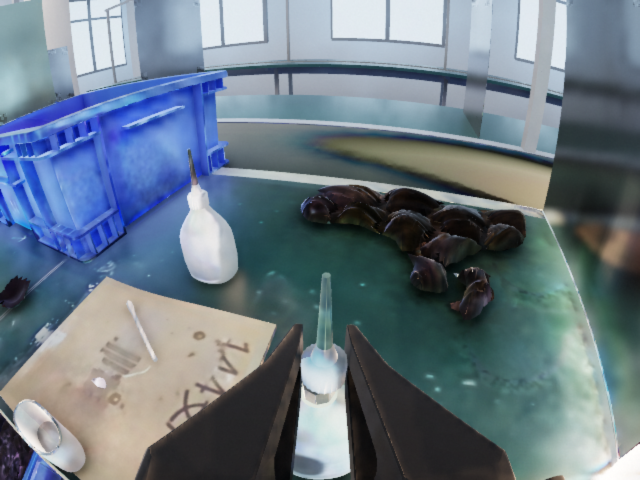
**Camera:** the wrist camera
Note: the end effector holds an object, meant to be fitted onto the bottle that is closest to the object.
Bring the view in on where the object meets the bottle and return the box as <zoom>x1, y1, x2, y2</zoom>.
<zoom>270, 290, 400, 420</zoom>
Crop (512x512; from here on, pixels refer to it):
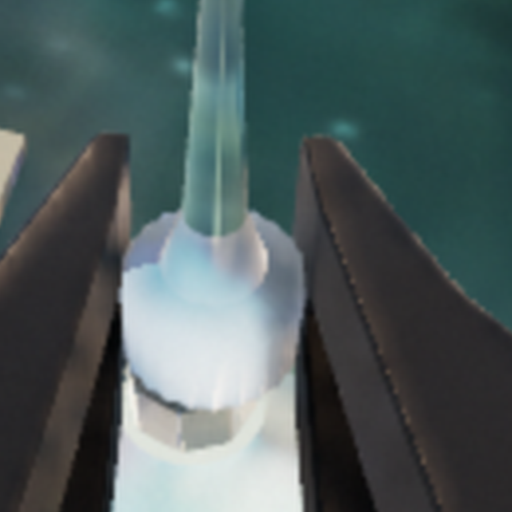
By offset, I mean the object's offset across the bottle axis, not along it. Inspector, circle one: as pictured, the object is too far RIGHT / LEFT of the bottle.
Right
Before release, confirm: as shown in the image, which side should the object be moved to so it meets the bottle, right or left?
Left
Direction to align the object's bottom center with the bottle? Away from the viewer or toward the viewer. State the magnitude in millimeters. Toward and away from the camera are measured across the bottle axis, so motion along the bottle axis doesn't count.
toward, 0.3 mm
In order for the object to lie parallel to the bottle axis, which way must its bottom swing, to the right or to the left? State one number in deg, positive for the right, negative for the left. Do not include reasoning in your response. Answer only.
1
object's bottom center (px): x=211, y=336
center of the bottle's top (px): x=190, y=357
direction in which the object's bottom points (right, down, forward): [-0.01, 0.83, 0.55]
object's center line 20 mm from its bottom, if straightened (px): x=210, y=200
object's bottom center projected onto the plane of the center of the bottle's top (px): x=211, y=354
